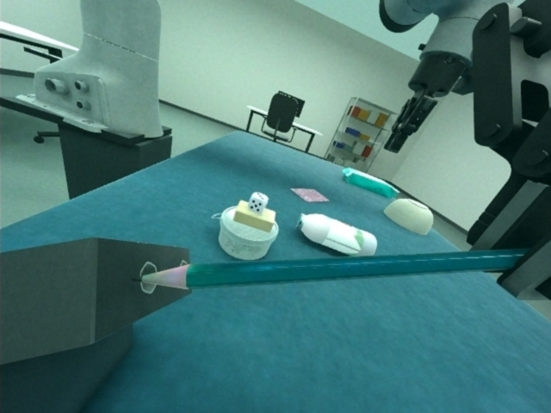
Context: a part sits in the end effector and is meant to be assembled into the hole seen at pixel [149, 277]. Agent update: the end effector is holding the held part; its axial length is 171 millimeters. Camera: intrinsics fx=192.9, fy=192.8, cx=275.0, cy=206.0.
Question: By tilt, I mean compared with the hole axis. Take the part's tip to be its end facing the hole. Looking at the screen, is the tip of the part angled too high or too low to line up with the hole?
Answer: Too high
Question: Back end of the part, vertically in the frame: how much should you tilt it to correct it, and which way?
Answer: 8.4°, up
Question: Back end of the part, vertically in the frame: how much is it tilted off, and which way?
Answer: 8.4°, down
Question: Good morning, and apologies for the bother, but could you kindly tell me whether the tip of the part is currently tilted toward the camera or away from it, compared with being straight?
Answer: Toward
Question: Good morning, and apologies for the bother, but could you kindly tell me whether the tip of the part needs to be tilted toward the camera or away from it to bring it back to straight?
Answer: Away
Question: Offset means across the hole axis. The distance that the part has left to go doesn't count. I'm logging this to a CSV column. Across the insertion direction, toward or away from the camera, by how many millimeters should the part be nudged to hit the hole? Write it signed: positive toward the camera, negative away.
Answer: -10.7
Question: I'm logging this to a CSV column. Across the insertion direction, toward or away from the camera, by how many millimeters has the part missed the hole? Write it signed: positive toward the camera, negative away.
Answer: 10.7
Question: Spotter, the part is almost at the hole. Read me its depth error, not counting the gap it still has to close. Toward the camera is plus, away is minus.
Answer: +10.7 mm
